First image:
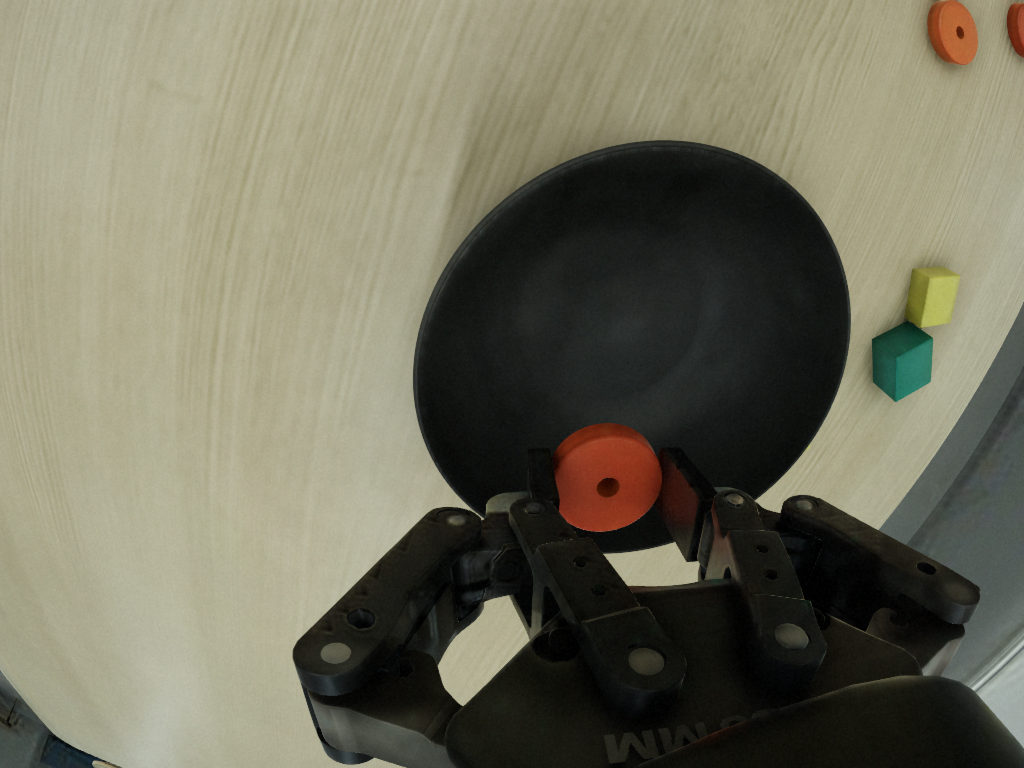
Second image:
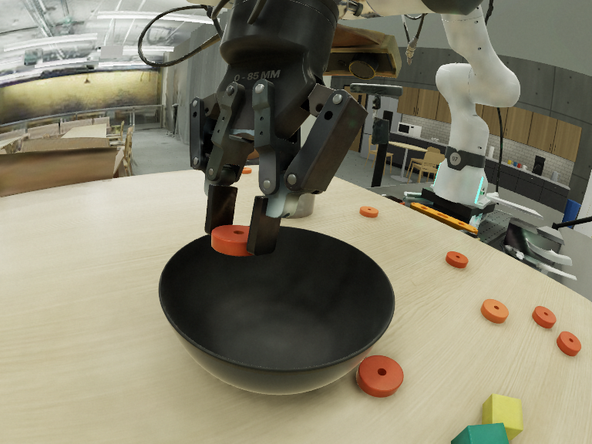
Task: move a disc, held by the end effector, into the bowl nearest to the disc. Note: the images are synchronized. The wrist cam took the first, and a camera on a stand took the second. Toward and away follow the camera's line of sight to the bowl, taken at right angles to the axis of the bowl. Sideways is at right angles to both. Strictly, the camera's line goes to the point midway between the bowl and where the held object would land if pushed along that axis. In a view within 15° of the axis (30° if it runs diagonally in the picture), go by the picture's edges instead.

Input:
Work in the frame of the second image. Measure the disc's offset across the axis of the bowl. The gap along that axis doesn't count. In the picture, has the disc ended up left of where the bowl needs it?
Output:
Yes

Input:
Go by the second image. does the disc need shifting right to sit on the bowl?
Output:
yes

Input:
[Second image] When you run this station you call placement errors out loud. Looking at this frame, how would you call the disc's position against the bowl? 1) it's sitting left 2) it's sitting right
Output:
1

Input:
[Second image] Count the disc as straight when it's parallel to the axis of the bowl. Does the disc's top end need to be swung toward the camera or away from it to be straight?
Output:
The top end needs to be swung toward the camera.

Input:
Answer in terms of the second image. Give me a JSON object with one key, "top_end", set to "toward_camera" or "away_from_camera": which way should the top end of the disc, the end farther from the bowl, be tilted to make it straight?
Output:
{"top_end": "toward_camera"}

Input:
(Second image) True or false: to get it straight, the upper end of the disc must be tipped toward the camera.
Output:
True

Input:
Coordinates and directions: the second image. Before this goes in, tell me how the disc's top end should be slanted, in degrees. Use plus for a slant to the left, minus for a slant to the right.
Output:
+2°

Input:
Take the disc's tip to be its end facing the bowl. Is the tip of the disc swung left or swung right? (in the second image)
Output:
It's swung left.

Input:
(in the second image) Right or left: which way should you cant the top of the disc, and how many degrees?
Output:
Left, 2 degrees
